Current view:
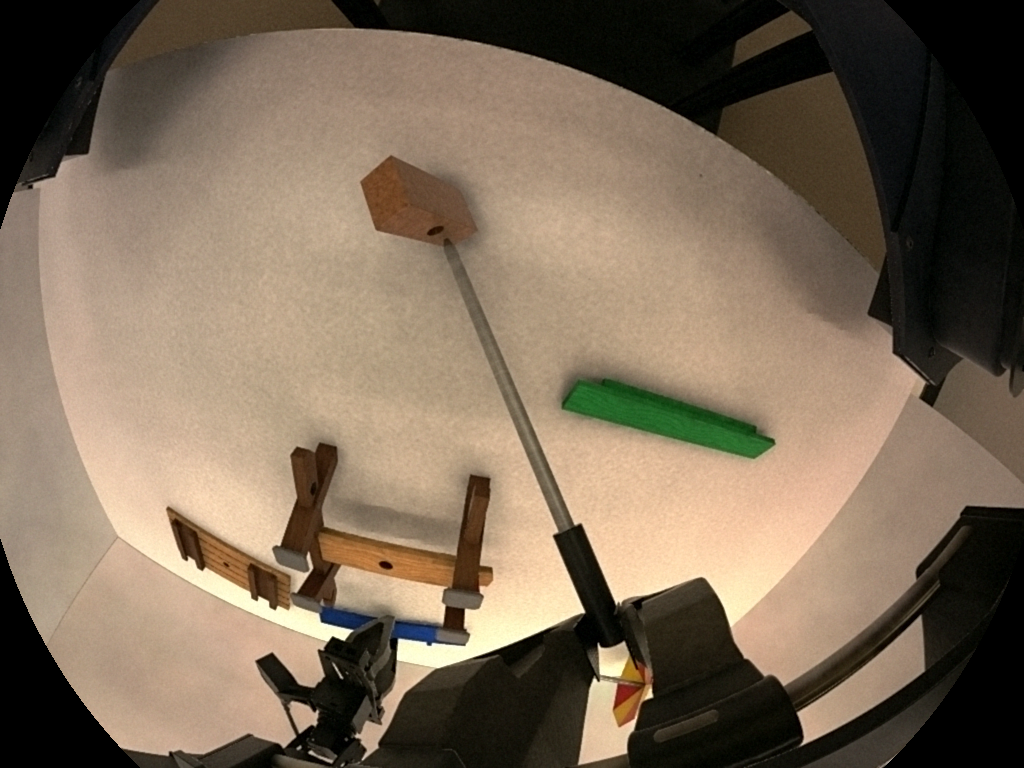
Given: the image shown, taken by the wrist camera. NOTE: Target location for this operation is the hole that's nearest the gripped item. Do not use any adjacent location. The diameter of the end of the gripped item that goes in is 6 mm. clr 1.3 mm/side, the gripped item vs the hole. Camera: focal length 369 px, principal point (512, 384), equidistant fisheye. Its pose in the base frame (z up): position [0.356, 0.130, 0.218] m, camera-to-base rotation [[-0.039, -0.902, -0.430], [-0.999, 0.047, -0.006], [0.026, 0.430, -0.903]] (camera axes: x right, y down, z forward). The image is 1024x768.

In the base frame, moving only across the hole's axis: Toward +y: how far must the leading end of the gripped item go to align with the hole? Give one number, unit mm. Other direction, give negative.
+2.6

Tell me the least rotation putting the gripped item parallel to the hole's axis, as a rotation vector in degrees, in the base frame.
[6, -19, -3]

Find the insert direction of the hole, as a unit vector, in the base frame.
[0.85, 0.34, -0.39]

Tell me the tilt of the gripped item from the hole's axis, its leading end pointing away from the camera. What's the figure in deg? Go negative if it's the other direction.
+20.7

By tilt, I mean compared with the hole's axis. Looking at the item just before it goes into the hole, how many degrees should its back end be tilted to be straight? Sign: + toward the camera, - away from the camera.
-20.7°

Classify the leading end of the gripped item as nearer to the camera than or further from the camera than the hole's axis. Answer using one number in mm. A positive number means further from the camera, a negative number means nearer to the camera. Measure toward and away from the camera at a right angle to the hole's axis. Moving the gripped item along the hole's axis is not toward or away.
+9.4

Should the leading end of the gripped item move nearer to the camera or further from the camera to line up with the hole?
Nearer

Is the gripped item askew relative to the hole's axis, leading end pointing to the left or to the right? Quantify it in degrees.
Right, 0.1°

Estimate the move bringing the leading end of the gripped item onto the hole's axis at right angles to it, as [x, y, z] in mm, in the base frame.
[3.1, 2.6, 9.0]

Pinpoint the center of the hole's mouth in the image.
(435, 230)

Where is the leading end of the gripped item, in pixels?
(446, 239)

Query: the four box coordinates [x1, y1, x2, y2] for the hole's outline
[426, 225, 444, 235]

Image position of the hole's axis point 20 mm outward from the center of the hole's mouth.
(450, 267)

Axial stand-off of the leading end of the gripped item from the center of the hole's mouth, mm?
2.3 mm

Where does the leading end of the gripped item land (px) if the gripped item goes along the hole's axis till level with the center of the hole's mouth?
(444, 235)
